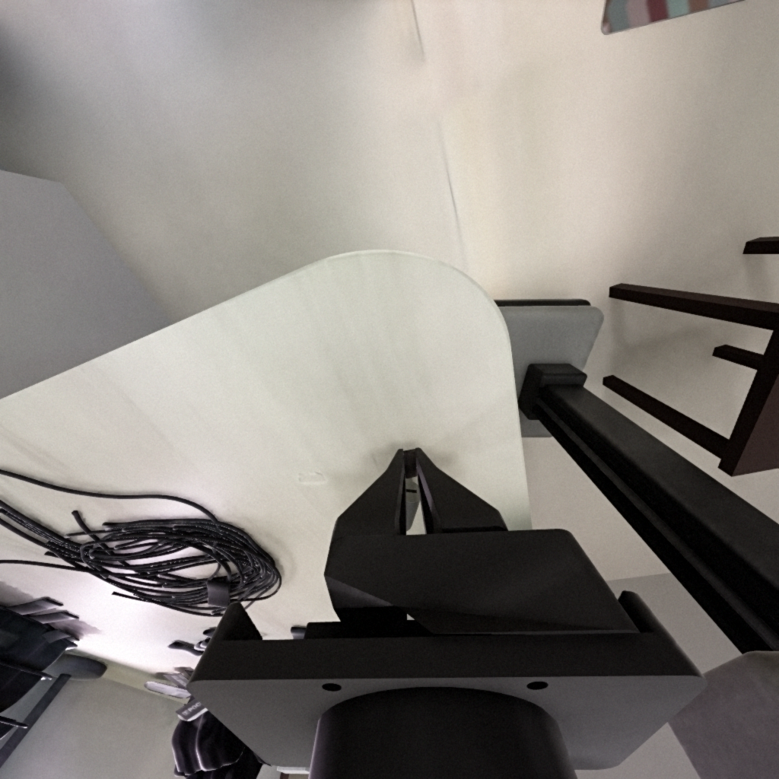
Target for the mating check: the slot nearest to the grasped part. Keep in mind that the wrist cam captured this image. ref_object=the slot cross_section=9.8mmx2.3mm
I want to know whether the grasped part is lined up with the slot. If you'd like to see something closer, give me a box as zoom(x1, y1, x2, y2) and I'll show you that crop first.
zoom(350, 420, 450, 520)
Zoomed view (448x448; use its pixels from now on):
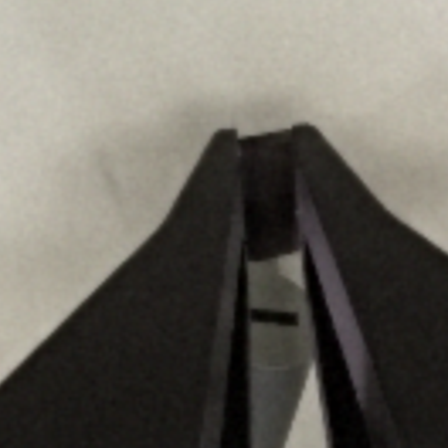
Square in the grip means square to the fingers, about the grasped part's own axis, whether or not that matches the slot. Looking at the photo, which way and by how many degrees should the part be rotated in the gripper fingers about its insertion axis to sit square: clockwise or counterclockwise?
clockwise, 9°
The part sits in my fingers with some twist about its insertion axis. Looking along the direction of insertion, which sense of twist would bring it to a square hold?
Clockwise
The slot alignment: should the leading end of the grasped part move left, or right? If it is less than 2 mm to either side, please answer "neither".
neither
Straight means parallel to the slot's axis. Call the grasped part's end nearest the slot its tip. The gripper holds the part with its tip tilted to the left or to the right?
The tip is tilted to the right.
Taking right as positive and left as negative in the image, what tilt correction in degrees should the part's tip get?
-17°
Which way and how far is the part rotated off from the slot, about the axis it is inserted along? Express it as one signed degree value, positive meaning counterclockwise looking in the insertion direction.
+9°
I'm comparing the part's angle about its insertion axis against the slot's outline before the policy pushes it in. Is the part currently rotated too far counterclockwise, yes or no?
Yes.
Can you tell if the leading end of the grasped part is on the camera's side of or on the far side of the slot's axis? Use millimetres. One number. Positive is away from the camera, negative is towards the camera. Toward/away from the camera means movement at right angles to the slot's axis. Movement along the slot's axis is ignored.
-2.9
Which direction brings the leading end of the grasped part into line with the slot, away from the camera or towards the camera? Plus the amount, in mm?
2.9 mm away
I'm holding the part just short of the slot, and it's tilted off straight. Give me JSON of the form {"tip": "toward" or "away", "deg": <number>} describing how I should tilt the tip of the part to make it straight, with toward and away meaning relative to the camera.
{"tip": "away", "deg": 4}
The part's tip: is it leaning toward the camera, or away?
toward
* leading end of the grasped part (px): [273, 255]
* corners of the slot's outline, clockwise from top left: [234, 306], [297, 313], [298, 326], [234, 319]
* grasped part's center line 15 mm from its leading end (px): [265, 168]
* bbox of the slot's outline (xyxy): [234, 306, 298, 326]
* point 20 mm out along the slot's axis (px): [292, 224]
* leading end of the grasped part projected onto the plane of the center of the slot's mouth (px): [253, 328]
